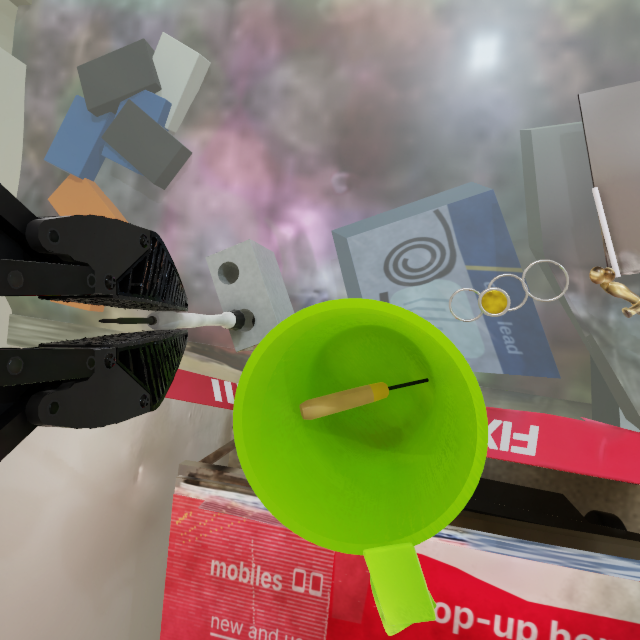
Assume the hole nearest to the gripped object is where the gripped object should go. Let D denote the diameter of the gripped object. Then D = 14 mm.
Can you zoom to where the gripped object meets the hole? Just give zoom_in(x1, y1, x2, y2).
zoom_in(180, 270, 280, 370)
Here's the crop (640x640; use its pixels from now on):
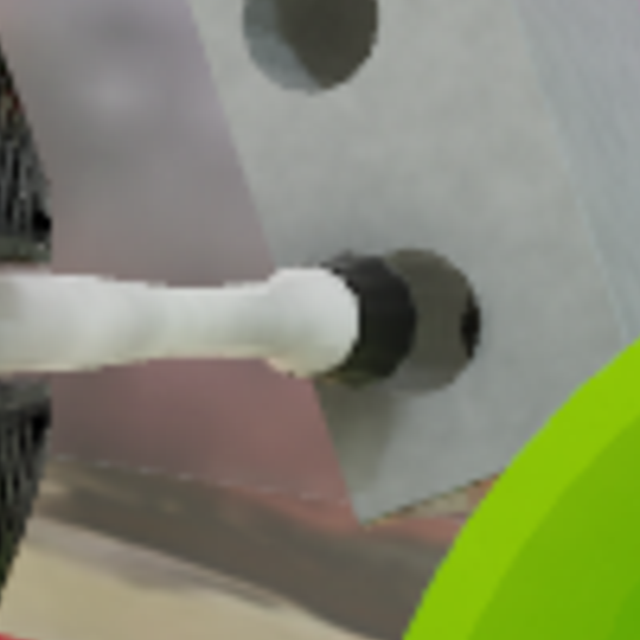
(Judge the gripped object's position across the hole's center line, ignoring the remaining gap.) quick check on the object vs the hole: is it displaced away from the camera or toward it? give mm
away from the camera, 4.5 mm
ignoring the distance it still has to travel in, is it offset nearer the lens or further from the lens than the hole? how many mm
further from the lens, 4.5 mm
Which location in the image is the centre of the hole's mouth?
(409, 323)
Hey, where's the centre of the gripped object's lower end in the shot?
(357, 320)
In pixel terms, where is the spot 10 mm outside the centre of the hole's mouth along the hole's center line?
(372, 321)
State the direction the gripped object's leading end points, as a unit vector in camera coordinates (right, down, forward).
[0.18, 0.00, 0.98]
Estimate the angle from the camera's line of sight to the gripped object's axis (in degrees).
22°
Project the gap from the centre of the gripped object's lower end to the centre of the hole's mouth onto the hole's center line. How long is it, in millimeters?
3.3 mm
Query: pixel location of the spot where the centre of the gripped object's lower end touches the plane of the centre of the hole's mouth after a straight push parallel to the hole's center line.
(369, 321)
